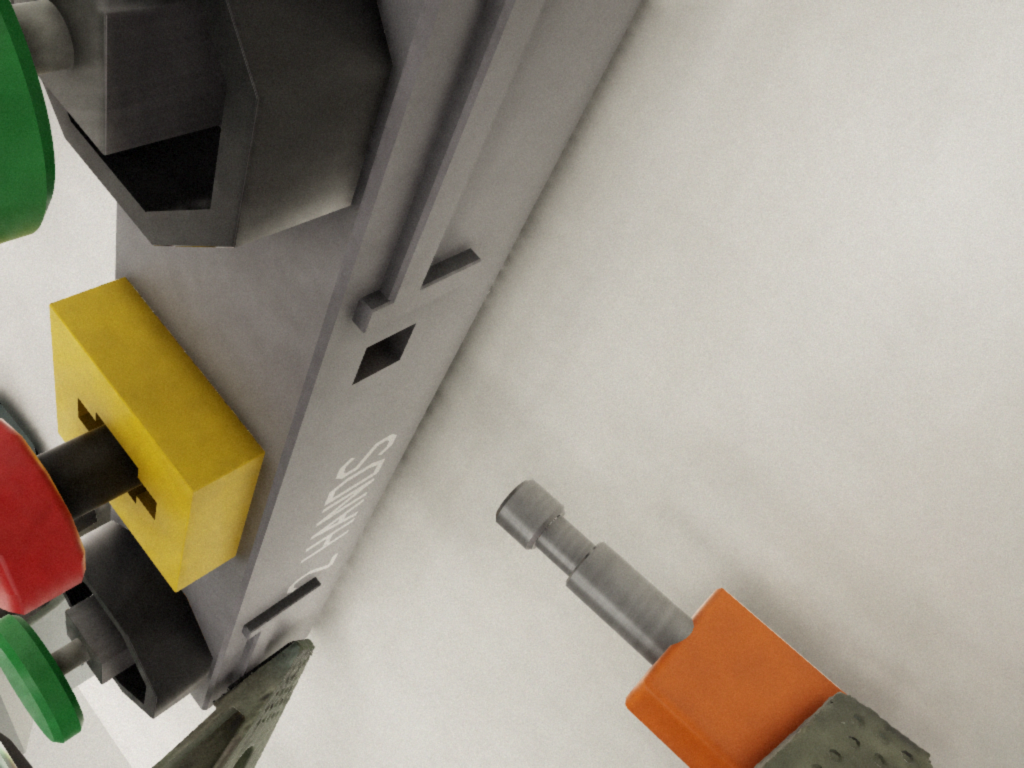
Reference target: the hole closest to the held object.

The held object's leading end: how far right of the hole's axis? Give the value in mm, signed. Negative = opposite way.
0.2
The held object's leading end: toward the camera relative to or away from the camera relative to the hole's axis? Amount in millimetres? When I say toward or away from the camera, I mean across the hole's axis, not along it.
toward, 0.3 mm
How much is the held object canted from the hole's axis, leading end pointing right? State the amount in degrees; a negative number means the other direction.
-6.4
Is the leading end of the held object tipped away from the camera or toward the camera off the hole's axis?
away
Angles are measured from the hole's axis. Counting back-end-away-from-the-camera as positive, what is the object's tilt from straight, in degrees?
-4.8 degrees
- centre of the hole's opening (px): [383, 354]
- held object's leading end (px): [512, 498]
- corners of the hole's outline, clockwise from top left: [366, 348], [415, 322], [399, 359], [352, 385]
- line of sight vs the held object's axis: 78.2 deg
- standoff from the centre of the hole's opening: 28.6 mm
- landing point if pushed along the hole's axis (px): [384, 352]
